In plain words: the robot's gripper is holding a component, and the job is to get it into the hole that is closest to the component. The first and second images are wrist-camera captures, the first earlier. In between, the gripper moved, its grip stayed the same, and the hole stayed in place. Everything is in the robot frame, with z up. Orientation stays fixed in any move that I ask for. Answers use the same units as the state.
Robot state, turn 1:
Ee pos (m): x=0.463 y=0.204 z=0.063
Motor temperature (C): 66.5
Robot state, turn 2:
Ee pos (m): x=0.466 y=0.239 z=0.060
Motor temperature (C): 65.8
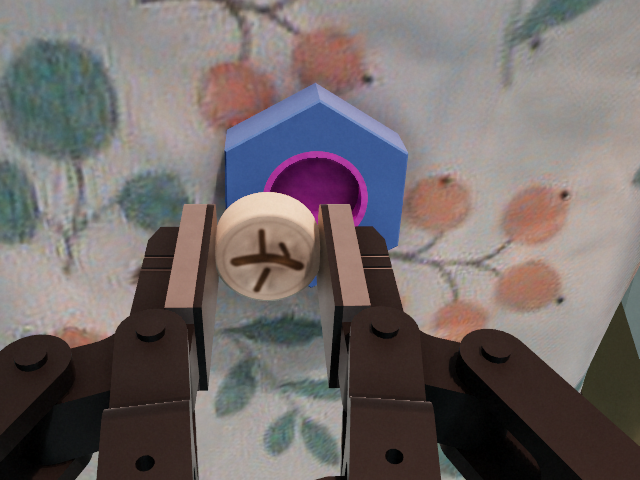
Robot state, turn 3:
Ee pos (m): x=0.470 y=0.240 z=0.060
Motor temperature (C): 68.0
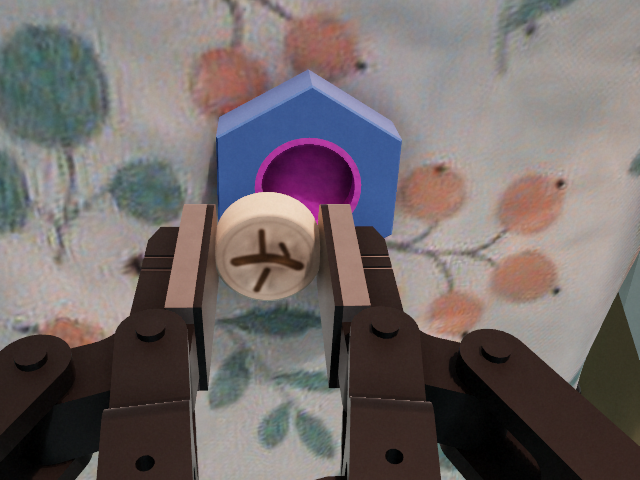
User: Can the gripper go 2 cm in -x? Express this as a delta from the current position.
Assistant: x=-0.020 y=0.000 z=0.000
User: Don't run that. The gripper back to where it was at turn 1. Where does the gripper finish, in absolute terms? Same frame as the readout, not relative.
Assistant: x=0.463 y=0.204 z=0.063
